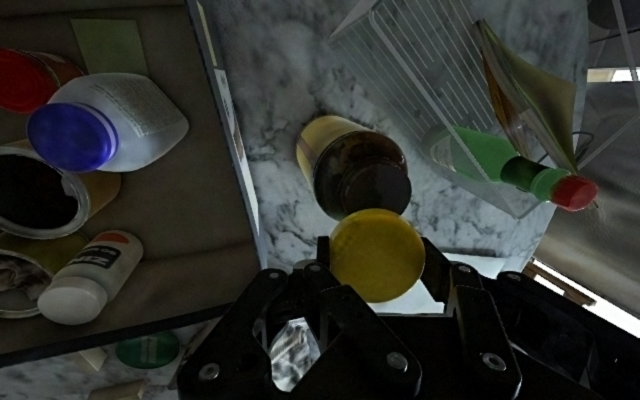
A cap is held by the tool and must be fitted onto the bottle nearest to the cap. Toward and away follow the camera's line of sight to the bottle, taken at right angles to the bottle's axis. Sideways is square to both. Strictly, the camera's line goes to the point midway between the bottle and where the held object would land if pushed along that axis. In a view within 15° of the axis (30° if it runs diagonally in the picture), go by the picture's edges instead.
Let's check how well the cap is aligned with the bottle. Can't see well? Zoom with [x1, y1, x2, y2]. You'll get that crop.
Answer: [260, 120, 480, 340]
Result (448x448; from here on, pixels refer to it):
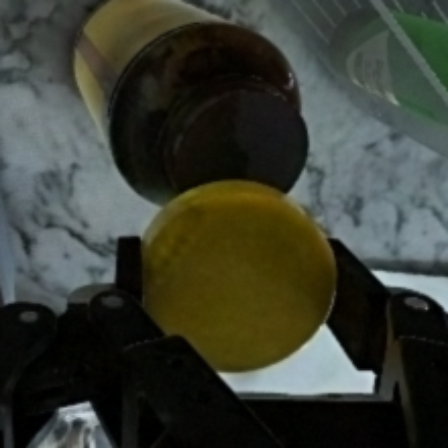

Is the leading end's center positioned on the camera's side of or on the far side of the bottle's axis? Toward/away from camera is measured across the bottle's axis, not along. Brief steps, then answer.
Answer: Leading end at x=227, y=266, bottle at x=243, y=160
Gap along the axis ≈ 30.5 mm
Pushed straight on, it lands at x=194, y=217
Its miss has a component of 13.7 px away from the camera
Scale that way ≈ 2.32 px/mm
Offset = 13.7 / 2.32 = 5.9 mm
Final answer: far side

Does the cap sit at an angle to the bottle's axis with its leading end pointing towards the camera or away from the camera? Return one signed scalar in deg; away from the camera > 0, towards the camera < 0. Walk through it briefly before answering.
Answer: Leading end at x=227, y=266
10 mm back along its center line: x=233, y=283
If it were straight, that would be at x=241, y=287
The difference has a component of 6.7 px towards the camera
At about 2.59 px/mm, that's 6.7 / 2.59 = 2.6 mm
Its rear end leans asin(2.6 / 10) = 15° that way, so its leading end points away from the camera
Final answer: 15

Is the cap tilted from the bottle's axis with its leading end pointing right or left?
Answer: right

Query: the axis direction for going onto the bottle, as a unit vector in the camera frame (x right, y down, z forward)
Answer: [-0.21, -0.41, 0.89]

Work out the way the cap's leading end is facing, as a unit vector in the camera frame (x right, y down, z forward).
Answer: [0.03, -0.28, 0.96]

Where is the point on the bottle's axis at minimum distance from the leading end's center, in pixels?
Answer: x=286, y=202
